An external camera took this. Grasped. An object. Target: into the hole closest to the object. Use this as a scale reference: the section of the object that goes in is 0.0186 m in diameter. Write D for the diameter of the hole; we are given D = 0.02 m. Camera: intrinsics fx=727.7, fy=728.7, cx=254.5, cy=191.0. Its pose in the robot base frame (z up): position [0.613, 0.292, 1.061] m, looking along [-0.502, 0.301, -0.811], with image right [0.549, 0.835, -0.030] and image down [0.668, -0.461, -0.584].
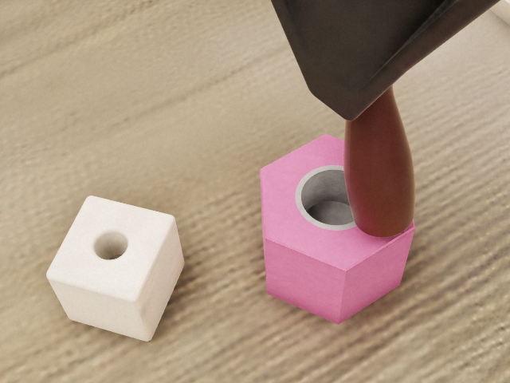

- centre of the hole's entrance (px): x=335, y=196
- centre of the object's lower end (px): x=383, y=214
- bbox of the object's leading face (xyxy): [352, 191, 414, 239]
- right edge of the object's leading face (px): x=414, y=216
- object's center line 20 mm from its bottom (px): x=379, y=167
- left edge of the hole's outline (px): x=301, y=191
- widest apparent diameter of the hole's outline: 68 px
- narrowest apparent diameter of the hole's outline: 55 px
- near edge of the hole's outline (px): x=330, y=224
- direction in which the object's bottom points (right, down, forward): [0.18, 0.65, 0.74]
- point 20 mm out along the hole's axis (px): x=339, y=153
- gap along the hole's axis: 1.5 mm
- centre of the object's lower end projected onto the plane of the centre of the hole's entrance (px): x=382, y=217
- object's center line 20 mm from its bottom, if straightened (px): x=391, y=172
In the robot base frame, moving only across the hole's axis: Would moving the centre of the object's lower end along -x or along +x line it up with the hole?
-x
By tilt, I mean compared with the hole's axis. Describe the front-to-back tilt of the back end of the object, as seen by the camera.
Leaning away from the camera
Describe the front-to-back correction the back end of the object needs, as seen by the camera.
Leaning toward the camera
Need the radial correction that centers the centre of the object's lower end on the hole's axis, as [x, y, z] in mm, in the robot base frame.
[-13.6, -6.8, 0.0]
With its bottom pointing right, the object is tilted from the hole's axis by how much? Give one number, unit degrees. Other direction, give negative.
10
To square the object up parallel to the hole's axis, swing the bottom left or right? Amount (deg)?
left, 10°
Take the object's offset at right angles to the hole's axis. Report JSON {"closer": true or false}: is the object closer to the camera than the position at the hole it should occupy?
{"closer": true}
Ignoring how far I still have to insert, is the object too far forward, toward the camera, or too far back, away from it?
It's too far forward.
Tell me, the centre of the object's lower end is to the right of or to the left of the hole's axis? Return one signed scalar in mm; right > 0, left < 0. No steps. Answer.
14.4
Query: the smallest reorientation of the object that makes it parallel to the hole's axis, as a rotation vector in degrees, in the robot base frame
[-5, 9, 0]
